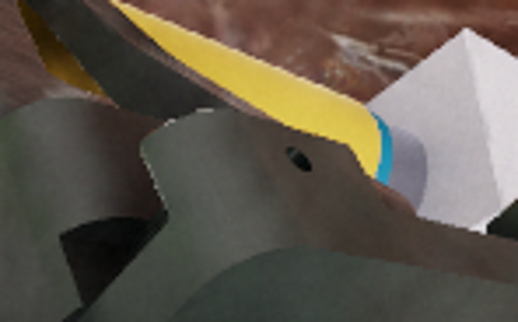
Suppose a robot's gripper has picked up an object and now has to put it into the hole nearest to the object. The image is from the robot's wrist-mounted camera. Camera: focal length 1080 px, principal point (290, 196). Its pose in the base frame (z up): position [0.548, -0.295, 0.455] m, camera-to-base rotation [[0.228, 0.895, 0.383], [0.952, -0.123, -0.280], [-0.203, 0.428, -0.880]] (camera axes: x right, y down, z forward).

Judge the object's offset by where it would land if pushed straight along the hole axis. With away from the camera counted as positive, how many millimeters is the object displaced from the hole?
-3.7 mm
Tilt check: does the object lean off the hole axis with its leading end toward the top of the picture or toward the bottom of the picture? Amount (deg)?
0°
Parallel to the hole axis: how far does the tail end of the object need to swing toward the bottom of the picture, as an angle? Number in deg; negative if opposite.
0
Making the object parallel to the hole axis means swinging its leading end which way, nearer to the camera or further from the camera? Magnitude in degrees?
1° nearer
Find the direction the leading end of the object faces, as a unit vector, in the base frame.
[0.68, 0.52, -0.52]
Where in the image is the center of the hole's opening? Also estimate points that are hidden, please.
(375, 191)
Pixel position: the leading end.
(347, 176)
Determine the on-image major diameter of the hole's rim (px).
141
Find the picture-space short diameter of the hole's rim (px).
88
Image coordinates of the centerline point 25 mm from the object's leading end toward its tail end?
(247, 130)
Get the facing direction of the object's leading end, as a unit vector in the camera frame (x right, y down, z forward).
[0.75, 0.32, 0.57]
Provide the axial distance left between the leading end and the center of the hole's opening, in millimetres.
10.8
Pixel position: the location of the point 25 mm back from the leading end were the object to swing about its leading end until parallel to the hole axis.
(246, 131)
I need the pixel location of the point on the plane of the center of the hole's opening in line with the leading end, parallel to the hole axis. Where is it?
(387, 194)
